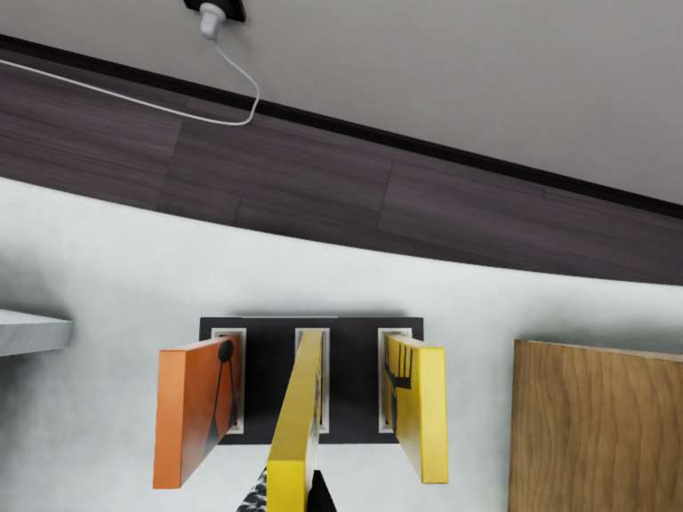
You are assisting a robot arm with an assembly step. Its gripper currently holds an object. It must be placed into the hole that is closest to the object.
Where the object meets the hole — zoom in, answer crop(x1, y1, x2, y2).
crop(140, 212, 440, 512)
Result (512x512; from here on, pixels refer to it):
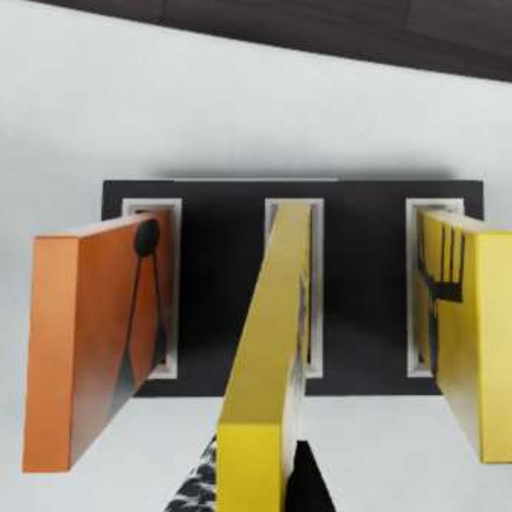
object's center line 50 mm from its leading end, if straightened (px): (283,314)

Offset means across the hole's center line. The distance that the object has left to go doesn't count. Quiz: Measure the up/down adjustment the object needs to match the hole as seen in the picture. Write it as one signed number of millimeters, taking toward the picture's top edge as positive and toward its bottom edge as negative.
-4 mm

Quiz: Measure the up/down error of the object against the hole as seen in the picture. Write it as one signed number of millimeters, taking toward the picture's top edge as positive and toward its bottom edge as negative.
+4 mm
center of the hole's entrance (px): (293,286)

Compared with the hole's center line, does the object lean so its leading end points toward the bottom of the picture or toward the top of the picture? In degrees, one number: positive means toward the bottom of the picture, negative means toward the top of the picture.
-13

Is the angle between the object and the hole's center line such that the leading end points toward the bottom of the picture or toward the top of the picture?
up
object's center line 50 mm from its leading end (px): (277,381)
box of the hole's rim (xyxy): [270, 206, 315, 370]

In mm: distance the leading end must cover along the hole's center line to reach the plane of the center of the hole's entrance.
Hard to tell from nearly end-on: probably 0 to 19 mm. A look from the side would settle it.
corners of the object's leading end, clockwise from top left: (279,201), (310,201), (308,345), (278,344)
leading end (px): (294,274)
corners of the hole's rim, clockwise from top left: (272,206), (315,206), (315,369), (270,370)

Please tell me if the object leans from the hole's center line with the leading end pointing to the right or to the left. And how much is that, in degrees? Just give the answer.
right, 1°

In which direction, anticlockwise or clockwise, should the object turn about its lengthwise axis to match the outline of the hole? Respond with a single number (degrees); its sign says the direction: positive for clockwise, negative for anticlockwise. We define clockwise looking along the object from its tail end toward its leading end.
-1
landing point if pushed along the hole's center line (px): (295,270)

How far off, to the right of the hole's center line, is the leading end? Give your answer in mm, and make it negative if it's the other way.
0
